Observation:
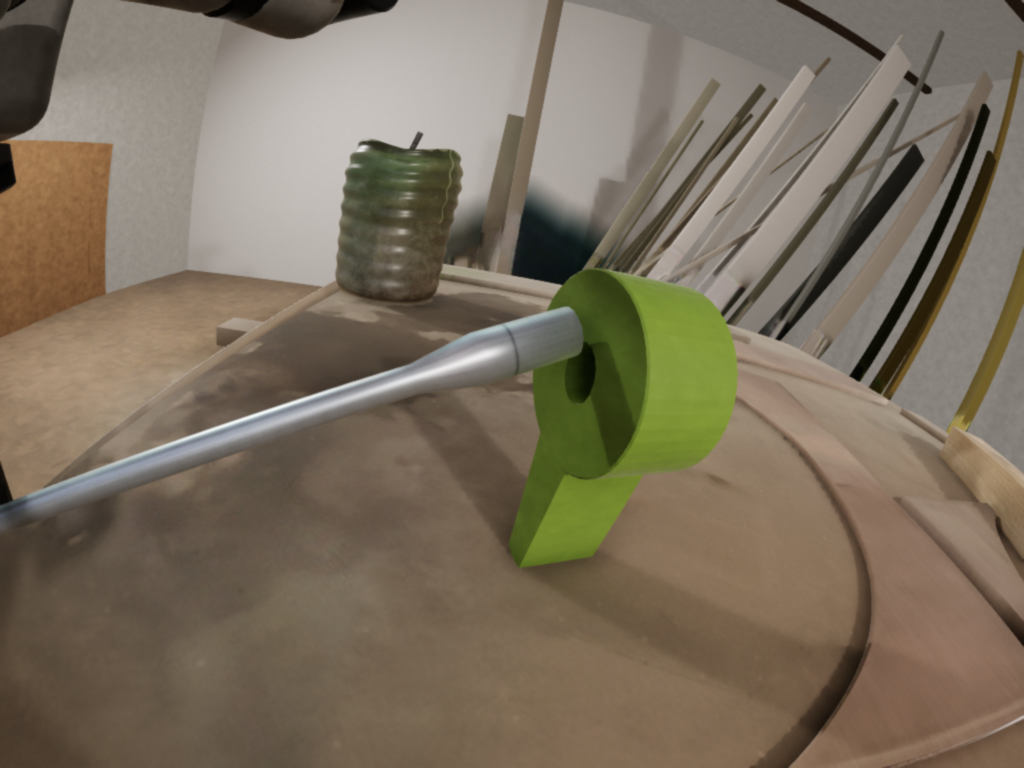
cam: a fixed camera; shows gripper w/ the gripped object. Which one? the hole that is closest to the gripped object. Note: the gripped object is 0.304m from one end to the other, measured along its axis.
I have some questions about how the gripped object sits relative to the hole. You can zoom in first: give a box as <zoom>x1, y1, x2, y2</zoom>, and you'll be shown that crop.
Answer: <zoom>390, 190, 670, 470</zoom>
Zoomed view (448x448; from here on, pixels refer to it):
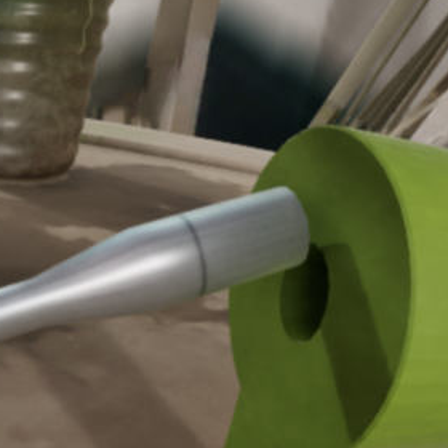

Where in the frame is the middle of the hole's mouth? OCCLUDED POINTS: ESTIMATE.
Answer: [303, 293]

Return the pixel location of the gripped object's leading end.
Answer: [290, 225]

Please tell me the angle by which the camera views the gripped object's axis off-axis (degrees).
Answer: 61°

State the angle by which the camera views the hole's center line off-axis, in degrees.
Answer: 58°

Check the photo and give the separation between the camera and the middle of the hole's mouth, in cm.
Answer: 14.2 cm

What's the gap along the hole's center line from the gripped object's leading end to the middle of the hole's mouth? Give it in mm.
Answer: 5.0 mm

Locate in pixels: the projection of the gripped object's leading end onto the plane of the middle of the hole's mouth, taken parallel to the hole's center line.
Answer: [312, 228]

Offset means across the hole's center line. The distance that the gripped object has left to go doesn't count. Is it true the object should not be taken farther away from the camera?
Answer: No

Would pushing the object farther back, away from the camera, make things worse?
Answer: No

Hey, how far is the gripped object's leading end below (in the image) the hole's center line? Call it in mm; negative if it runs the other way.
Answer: -12.3

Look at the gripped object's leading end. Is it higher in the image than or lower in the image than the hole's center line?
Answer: higher

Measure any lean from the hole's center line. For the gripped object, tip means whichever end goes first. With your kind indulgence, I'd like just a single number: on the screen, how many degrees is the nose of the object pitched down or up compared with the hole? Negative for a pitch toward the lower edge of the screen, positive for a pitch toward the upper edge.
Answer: +21°

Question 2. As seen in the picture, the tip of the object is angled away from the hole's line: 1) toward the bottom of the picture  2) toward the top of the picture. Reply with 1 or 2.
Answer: 2
